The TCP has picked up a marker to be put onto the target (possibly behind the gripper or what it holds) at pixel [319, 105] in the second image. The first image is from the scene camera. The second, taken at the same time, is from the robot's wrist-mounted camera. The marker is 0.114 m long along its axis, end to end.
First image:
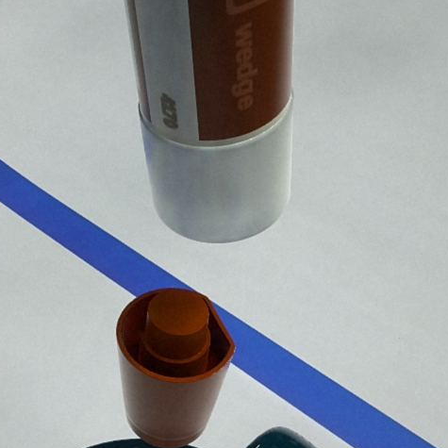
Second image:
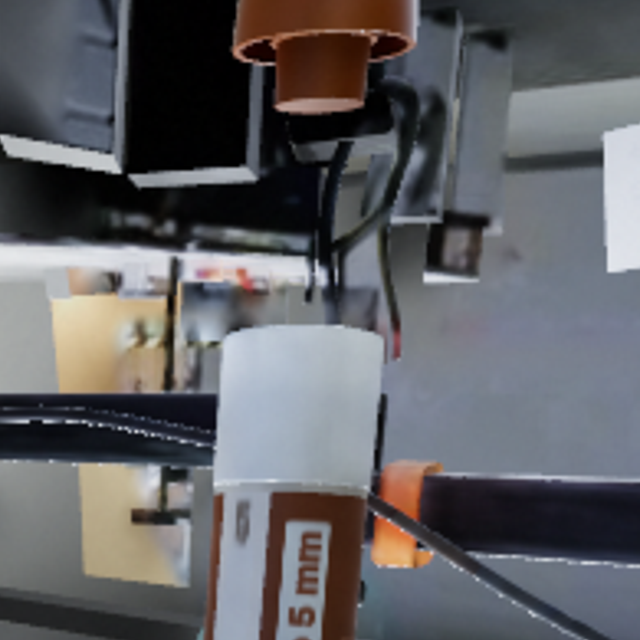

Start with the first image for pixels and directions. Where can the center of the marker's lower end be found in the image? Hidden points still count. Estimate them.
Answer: (219, 192)
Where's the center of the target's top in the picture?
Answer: (178, 311)
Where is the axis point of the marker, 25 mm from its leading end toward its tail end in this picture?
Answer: (210, 34)
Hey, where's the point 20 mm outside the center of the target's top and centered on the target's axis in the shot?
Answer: (189, 215)
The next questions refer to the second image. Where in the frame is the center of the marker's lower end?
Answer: (303, 339)
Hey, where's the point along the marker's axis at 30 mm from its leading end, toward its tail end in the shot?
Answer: (280, 608)
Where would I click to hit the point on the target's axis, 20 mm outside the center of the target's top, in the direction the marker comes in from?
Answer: (304, 310)
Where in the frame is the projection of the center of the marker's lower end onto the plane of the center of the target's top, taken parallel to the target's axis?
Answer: (318, 112)
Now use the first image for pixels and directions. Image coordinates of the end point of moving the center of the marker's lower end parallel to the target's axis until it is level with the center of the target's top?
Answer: (203, 305)
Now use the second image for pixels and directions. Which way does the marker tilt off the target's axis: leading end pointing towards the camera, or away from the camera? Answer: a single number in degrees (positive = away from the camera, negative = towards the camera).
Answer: 10
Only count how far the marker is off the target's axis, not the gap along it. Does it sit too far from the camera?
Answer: Yes.
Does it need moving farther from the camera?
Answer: No.
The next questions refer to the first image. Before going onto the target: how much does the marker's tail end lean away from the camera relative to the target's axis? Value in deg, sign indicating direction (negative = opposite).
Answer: -5
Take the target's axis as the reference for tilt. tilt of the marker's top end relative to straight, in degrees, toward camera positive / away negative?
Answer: +5°
